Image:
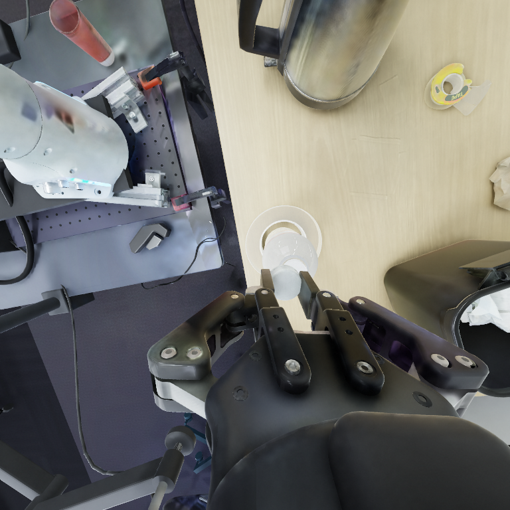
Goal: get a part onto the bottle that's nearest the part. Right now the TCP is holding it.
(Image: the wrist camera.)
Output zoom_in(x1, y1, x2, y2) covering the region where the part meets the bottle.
zoom_in(230, 240, 330, 340)
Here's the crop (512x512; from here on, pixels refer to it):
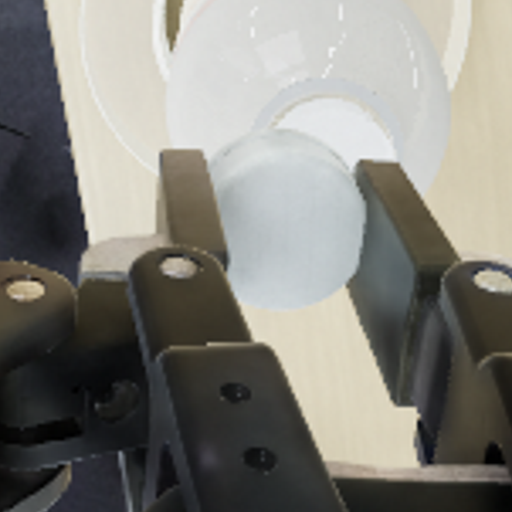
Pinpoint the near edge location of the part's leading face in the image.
(250, 131)
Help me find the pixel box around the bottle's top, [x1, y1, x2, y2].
[270, 109, 395, 229]
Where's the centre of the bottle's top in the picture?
(332, 170)
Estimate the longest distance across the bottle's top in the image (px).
126 px
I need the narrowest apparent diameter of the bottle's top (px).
120 px
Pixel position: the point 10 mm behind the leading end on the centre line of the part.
(283, 232)
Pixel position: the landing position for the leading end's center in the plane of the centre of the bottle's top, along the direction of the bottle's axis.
(269, 185)
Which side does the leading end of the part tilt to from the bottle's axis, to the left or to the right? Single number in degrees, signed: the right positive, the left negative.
-3
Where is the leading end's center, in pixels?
(274, 207)
